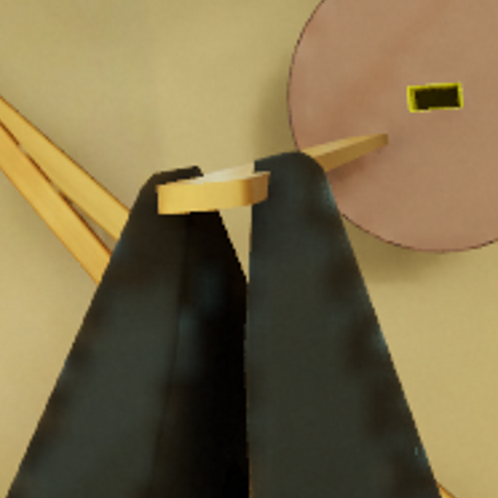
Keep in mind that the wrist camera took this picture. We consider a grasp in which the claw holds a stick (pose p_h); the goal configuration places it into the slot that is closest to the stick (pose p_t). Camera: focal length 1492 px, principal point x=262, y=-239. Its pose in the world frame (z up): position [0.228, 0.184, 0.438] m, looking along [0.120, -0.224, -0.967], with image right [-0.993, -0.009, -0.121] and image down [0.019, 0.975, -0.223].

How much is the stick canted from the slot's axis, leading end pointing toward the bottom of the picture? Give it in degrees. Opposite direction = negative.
0.0
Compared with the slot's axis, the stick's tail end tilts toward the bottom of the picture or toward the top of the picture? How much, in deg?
0.0°
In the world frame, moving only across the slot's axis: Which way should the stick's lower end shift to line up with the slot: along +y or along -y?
-y
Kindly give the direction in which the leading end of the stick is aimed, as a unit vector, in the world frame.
[-0.01, 0.00, -1.00]
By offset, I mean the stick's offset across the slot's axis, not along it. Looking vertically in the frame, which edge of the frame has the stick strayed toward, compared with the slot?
The bottom edge
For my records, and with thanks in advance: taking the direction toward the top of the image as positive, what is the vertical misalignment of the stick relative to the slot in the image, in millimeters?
-6 mm
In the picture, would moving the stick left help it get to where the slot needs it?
No
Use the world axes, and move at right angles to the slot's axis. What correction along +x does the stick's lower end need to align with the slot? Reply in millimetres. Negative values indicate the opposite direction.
-9
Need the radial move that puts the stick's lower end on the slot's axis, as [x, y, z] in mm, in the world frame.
[-8.8, -5.8, 0.0]
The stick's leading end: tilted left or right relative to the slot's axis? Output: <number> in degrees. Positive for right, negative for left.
+0.8
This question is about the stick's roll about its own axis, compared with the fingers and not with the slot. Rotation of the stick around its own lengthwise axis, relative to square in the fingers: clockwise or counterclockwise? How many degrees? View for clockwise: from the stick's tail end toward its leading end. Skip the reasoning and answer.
6.0° clockwise
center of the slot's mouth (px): x=435, y=97
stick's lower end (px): x=370, y=139
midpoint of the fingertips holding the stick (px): x=252, y=220
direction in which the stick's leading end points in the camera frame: [0.13, 0.22, 0.97]
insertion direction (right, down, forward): [0.12, 0.22, 0.97]
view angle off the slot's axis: 0.6°
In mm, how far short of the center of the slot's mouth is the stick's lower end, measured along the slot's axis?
Hard to tell when looking along the axis: about 0 to 11 mm. A look from the side would settle it.
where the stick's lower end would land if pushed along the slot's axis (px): x=371, y=139
